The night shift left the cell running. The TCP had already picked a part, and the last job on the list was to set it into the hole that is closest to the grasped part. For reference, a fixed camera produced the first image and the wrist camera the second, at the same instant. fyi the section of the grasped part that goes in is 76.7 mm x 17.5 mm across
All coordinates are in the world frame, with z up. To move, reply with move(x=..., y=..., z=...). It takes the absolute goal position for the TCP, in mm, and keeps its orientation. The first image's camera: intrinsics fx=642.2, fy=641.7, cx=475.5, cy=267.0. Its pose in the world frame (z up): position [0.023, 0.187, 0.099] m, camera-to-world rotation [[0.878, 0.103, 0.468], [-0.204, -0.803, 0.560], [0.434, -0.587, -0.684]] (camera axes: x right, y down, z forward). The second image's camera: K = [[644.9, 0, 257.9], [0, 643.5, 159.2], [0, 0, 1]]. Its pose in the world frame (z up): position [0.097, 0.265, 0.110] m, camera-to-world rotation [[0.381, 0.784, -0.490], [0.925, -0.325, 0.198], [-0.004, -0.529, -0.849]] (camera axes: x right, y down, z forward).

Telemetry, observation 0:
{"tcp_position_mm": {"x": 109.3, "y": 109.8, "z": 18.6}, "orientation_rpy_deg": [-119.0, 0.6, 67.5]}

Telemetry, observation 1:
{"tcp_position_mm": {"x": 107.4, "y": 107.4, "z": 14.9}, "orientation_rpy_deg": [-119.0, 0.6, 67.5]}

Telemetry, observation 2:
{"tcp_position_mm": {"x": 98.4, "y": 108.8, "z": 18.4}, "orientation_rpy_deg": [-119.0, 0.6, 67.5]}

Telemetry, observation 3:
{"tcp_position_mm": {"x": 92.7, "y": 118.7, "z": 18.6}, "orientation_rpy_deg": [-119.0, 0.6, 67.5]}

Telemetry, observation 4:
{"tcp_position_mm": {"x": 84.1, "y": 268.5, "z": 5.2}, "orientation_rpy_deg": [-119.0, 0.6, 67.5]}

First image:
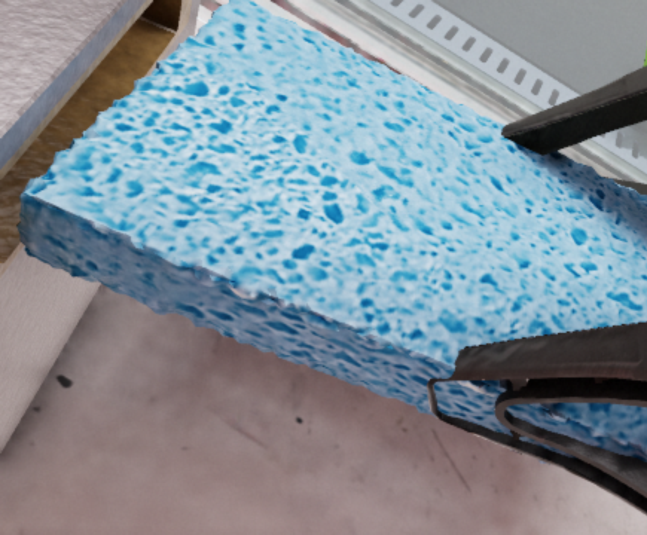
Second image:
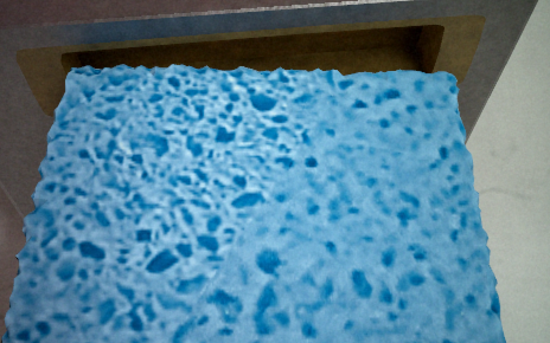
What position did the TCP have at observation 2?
{"x": 98.4, "y": 108.8, "z": 18.4}

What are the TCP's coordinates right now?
{"x": 84.1, "y": 268.5, "z": 5.2}

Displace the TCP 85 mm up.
move(x=84.1, y=268.5, z=90.2)
